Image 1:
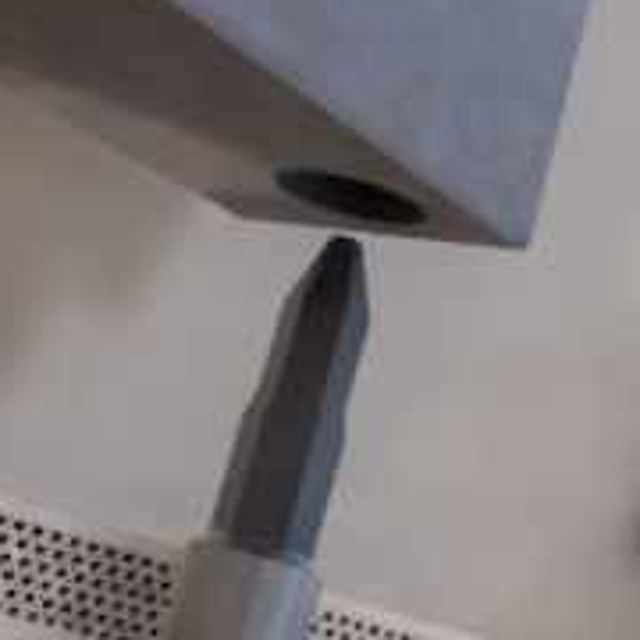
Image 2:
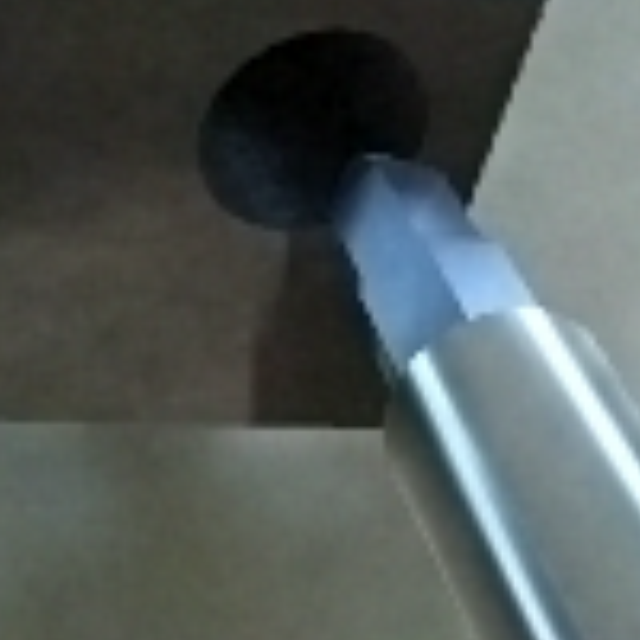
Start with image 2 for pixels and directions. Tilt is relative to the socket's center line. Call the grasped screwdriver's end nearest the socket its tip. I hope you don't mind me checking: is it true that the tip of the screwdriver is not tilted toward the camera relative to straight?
Yes
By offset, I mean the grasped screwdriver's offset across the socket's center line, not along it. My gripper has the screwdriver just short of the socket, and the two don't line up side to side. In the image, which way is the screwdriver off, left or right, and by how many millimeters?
Right, 0.9 mm
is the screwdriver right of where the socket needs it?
yes
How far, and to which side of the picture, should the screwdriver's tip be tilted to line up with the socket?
2° to the left
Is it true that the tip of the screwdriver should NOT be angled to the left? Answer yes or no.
no
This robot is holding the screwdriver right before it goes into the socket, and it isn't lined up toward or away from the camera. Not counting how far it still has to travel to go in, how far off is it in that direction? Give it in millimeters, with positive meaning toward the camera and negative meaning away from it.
-1.7 mm
